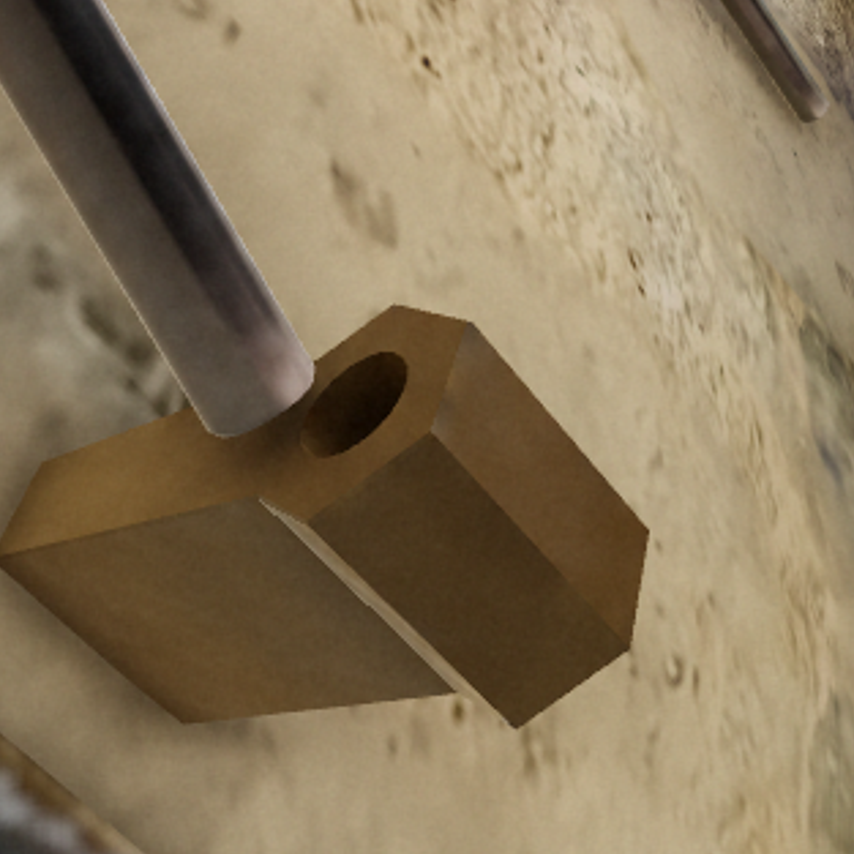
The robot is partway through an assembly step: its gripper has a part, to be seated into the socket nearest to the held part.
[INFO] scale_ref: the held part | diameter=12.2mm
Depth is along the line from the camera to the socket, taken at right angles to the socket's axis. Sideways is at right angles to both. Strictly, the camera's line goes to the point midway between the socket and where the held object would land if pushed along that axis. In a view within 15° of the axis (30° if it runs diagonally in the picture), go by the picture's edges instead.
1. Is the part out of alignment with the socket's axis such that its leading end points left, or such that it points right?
left
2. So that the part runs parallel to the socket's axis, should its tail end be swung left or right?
left
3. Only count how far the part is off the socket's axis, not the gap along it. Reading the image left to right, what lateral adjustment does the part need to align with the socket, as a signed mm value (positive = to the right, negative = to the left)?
+6.4 mm
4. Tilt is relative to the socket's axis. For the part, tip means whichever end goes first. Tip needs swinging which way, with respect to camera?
Away from the camera.
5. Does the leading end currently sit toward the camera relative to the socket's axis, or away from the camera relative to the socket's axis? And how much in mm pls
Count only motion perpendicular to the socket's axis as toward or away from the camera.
away, 6.5 mm
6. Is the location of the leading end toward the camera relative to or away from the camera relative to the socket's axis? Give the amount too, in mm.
away, 6.5 mm
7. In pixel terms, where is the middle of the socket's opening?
[353, 403]
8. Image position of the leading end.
[266, 405]
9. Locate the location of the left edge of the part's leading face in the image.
[212, 439]
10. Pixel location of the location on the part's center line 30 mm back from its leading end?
[116, 152]
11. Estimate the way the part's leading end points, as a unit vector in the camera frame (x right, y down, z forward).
[0.46, 0.87, 0.17]
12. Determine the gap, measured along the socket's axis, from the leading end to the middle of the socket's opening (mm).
3.4 mm
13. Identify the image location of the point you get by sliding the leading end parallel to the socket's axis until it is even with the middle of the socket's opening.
[286, 426]
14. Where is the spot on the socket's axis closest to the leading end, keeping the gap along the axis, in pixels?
[333, 381]
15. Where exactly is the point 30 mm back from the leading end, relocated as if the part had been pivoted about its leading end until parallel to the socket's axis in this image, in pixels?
[65, 200]
